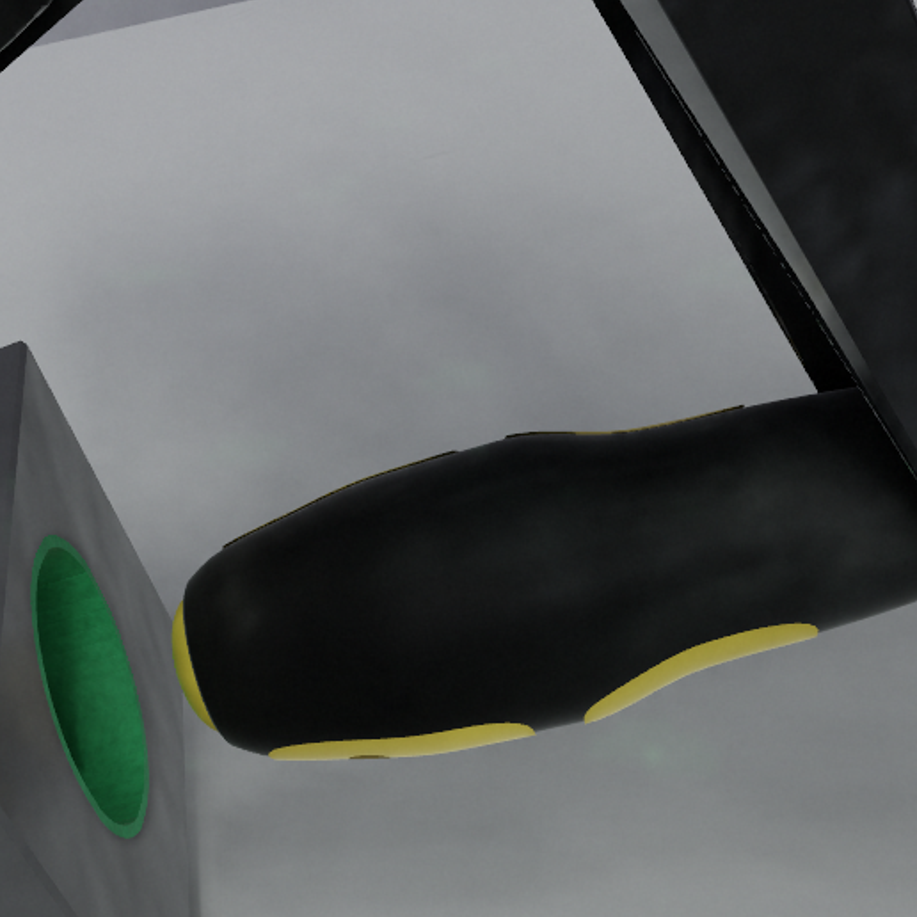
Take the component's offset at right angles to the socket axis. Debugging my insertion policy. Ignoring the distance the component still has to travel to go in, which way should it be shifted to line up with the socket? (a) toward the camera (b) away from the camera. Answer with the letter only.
a

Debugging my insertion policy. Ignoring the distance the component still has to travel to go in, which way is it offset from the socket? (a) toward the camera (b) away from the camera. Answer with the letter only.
b

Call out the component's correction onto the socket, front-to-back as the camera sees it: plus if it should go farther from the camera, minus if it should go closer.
-2.5 mm

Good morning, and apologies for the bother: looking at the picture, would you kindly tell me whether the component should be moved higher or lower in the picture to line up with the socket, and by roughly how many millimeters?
Higher, by 0.8 mm

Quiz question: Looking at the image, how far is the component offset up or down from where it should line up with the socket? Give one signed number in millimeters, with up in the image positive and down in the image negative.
-0.8 mm

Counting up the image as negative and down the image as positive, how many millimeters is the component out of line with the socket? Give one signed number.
+0.8 mm
